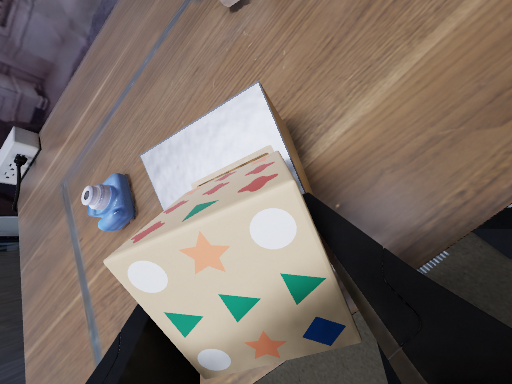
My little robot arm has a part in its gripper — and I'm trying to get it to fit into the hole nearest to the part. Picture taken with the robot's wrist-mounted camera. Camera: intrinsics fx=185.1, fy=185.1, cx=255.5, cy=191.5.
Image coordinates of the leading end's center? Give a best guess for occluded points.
(252, 215)

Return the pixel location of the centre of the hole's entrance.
(246, 209)

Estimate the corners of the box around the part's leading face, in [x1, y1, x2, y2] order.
[184, 149, 315, 268]

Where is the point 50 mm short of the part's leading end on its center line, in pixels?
(241, 286)

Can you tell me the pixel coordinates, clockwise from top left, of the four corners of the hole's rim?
(195, 186), (268, 151), (304, 236), (227, 260)

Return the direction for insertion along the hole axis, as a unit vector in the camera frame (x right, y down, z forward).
[0.28, -0.13, 0.95]

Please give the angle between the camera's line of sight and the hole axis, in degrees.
23.2°

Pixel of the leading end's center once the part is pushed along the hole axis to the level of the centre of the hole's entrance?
(260, 209)

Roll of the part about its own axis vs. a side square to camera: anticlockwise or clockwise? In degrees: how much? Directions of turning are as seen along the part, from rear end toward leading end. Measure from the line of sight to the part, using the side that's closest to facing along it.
anticlockwise, 33.3°

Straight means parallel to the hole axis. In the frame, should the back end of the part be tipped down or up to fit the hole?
up

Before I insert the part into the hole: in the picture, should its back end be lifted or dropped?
Lifted

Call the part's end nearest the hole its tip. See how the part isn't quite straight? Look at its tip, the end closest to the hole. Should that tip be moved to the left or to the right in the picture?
Right

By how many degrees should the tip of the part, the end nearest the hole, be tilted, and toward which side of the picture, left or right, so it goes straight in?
13.1° to the right
